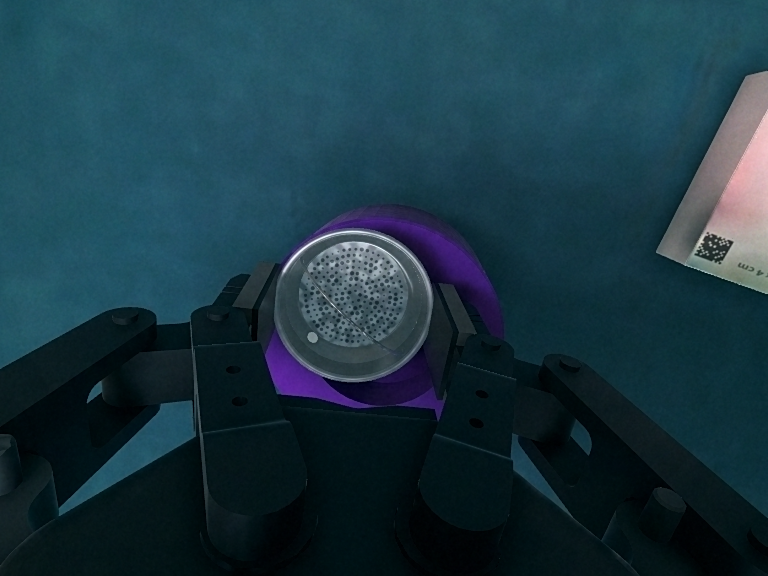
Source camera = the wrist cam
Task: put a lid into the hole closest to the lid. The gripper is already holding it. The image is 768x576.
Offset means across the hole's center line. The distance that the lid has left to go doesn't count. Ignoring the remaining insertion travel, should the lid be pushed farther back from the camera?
Yes.

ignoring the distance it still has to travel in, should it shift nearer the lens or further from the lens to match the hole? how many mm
further from the lens, 15 mm

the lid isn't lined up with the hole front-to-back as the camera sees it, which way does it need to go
back, away from the camera

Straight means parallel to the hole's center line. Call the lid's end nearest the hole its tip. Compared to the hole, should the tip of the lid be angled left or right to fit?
Right.

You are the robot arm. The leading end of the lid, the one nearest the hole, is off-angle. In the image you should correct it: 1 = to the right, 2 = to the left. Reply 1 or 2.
1

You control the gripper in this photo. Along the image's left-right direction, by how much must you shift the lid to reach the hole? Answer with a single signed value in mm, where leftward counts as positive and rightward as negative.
-14 mm

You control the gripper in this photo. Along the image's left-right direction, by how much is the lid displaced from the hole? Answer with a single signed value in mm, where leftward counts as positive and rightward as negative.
+14 mm

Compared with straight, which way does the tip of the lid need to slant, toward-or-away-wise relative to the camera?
Toward the camera

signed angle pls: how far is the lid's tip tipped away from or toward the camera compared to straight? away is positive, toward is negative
+4.1°

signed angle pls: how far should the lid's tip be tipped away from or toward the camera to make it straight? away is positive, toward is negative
-4.1°
